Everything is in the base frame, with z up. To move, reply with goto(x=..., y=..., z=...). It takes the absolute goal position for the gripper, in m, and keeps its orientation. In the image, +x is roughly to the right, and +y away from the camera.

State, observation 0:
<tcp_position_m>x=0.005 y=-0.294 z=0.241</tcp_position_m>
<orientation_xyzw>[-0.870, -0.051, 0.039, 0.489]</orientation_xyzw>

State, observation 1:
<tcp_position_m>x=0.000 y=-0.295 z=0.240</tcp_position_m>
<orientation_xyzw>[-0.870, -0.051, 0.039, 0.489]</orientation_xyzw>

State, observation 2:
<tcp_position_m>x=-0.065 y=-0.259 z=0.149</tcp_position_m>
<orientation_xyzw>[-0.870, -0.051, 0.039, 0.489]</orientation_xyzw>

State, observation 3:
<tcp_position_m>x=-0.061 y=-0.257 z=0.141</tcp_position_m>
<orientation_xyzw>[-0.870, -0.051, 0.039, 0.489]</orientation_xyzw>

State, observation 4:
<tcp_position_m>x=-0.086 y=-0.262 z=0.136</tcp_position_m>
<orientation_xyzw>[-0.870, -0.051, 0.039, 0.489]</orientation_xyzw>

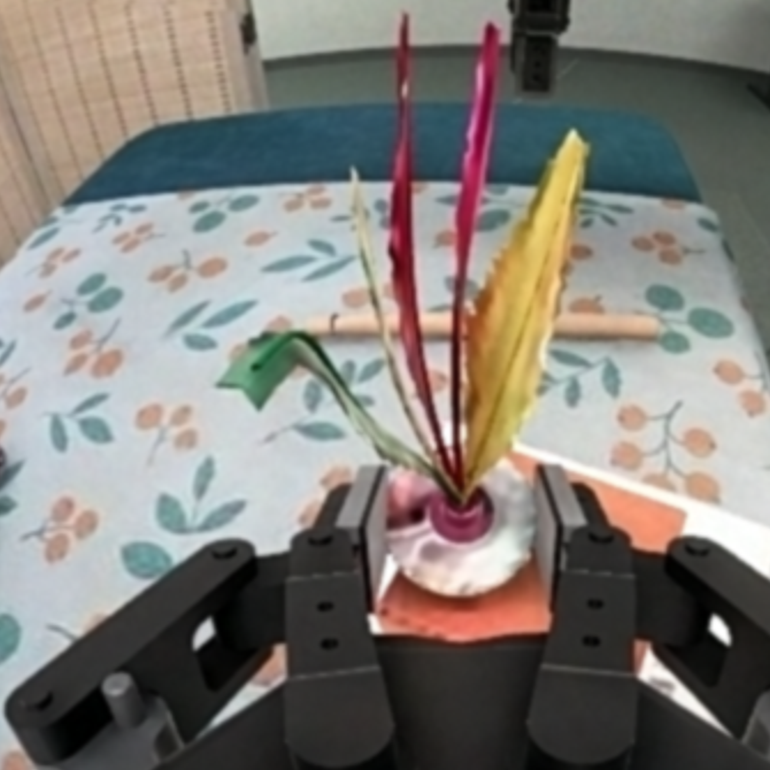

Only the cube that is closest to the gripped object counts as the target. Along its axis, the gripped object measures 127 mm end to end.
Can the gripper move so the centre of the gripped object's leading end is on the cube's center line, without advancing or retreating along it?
goto(x=-0.064, y=-0.264, z=0.136)

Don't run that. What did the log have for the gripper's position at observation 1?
x=0.000 y=-0.295 z=0.240
